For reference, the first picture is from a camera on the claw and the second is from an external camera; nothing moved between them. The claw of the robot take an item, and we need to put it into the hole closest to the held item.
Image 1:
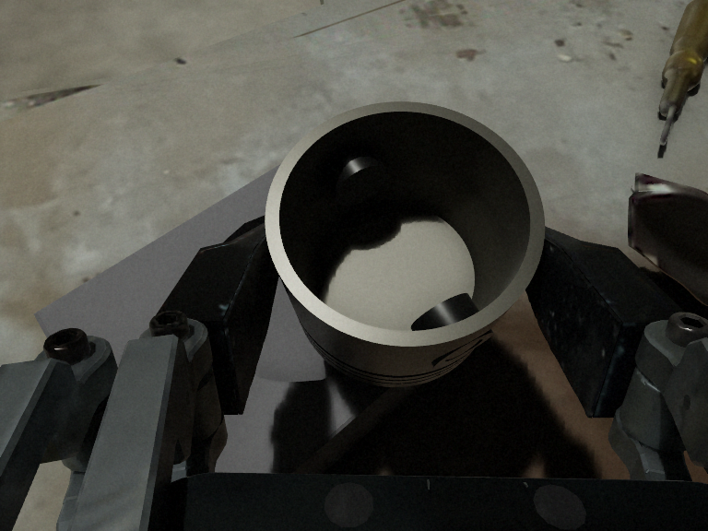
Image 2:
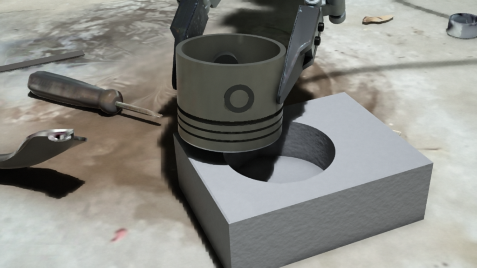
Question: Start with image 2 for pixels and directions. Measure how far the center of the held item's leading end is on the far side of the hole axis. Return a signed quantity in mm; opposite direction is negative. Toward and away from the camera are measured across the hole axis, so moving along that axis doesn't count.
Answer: 14
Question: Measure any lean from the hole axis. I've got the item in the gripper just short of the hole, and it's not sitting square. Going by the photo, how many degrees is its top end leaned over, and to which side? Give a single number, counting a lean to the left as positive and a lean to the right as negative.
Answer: -3°
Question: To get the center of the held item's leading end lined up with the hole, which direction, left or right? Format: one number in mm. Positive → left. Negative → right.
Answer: -28
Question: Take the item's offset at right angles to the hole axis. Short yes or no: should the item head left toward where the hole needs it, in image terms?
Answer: No
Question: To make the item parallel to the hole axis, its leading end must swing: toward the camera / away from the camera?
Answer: Away
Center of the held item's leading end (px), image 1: (392, 289)
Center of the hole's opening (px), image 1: (297, 286)
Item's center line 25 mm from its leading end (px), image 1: (396, 256)
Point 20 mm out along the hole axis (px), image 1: (289, 254)
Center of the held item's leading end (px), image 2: (230, 129)
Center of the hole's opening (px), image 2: (278, 149)
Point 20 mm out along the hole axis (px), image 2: (278, 119)
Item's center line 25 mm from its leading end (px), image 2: (230, 90)
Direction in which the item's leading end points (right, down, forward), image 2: [-0.02, 0.90, 0.43]
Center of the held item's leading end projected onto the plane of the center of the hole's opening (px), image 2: (230, 138)
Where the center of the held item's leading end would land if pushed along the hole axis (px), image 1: (390, 297)
